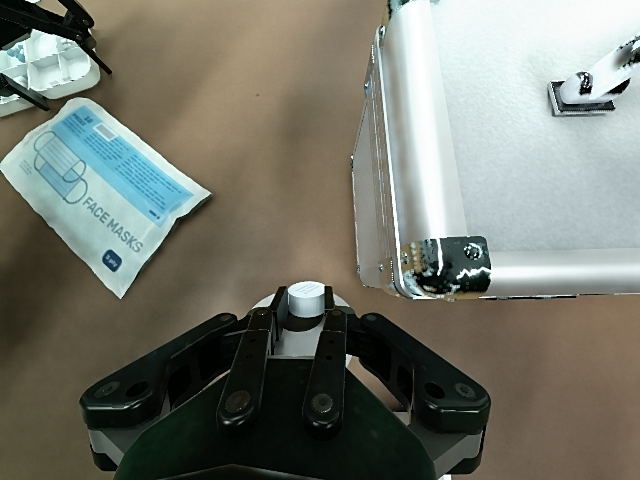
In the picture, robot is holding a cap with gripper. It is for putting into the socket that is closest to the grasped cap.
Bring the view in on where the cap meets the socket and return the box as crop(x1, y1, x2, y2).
crop(250, 250, 370, 370)
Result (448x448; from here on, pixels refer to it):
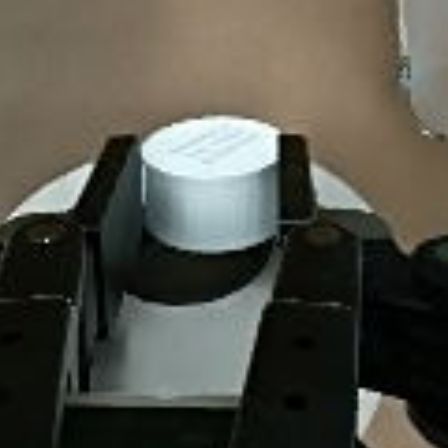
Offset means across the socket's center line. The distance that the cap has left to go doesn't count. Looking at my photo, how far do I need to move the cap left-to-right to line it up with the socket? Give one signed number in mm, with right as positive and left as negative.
-6.5 mm
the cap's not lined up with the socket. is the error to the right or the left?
to the right
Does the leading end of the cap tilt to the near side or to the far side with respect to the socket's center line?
Near side
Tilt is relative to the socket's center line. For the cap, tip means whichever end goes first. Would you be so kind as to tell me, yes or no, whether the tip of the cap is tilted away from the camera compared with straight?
No
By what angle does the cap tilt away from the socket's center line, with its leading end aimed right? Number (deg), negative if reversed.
0
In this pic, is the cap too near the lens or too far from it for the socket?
Too near
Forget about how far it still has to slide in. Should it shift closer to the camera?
No
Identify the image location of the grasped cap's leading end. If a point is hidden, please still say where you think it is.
(217, 213)
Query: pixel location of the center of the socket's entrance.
(187, 244)
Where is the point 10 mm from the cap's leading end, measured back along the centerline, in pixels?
(215, 168)
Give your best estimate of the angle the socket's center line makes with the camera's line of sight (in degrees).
53
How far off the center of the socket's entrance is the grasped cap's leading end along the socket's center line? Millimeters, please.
9.0 mm
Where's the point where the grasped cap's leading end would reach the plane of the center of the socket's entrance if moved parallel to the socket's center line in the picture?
(218, 249)
